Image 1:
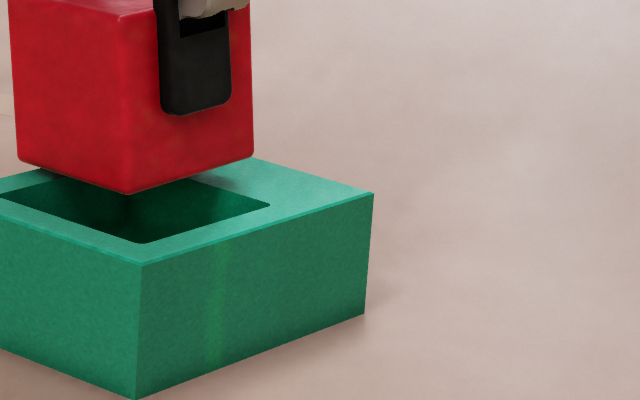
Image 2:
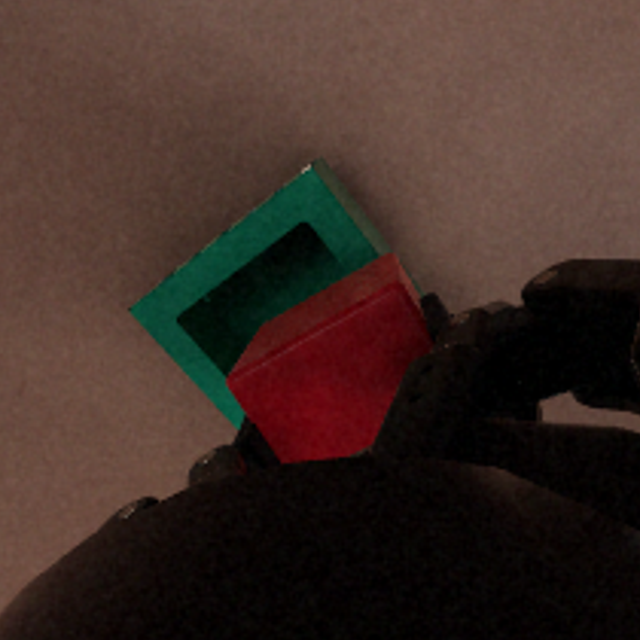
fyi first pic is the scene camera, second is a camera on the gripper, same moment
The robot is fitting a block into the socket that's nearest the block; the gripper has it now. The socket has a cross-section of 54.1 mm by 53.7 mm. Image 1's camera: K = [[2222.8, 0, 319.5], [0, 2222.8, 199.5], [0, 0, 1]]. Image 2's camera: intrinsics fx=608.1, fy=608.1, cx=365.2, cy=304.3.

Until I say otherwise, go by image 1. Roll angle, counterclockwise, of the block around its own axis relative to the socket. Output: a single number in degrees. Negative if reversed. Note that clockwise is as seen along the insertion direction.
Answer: -6
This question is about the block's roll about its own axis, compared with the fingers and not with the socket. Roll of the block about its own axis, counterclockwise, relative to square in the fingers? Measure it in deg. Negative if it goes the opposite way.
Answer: 0
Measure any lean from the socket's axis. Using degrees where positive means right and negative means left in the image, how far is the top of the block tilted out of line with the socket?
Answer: -5°
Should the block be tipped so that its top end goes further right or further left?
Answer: right
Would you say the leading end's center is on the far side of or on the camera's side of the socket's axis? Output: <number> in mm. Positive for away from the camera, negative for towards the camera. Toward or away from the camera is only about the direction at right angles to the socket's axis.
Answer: +23.6
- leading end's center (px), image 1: x=136, y=160
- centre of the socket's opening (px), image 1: x=135, y=200
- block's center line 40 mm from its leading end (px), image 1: x=129, y=22
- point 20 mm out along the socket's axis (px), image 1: x=138, y=129
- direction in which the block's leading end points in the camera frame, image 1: [0.02, 0.95, 0.32]
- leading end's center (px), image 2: x=363, y=352
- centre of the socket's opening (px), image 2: x=291, y=334
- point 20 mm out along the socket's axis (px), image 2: x=283, y=359
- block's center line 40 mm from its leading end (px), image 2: x=361, y=400
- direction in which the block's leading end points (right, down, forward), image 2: [0.01, -0.23, 0.97]
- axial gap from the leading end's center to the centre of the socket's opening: 4.4 mm
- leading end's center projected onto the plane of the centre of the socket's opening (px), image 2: x=363, y=347
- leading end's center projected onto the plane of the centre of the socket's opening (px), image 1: x=135, y=175
